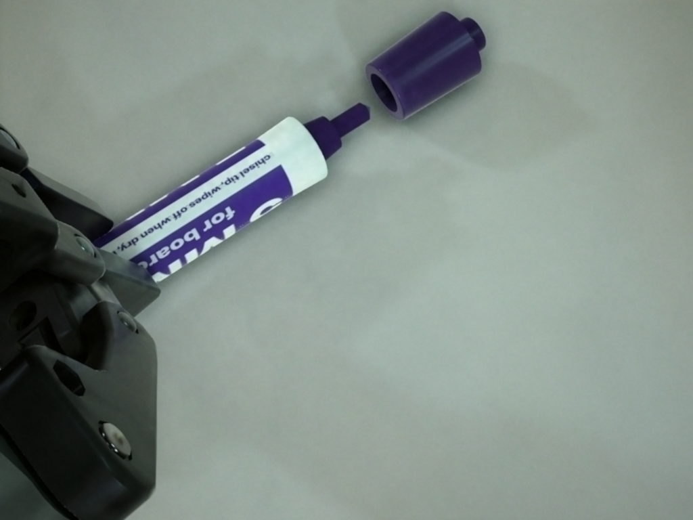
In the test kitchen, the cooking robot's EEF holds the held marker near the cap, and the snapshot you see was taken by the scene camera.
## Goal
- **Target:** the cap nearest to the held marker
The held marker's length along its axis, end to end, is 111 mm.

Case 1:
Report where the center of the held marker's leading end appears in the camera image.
(370, 107)
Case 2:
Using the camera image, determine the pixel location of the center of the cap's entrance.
(383, 92)
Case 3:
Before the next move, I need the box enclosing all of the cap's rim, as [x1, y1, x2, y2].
[370, 73, 397, 112]
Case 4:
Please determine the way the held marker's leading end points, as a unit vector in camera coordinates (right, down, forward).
[0.80, -0.54, 0.25]
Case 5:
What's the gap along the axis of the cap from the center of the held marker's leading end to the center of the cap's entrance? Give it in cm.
0.6 cm
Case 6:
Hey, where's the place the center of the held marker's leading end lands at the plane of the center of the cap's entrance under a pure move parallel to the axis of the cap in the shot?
(388, 95)
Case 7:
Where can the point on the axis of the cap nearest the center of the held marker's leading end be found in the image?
(365, 105)
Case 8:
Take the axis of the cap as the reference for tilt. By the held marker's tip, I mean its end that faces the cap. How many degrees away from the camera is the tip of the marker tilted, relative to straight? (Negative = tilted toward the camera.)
4°
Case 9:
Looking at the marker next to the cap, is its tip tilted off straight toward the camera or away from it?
Its tip is tilted off away from the camera.
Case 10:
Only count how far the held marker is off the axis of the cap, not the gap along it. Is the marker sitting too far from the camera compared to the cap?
No
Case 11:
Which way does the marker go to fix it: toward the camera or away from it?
Away from the camera, 3 mm.
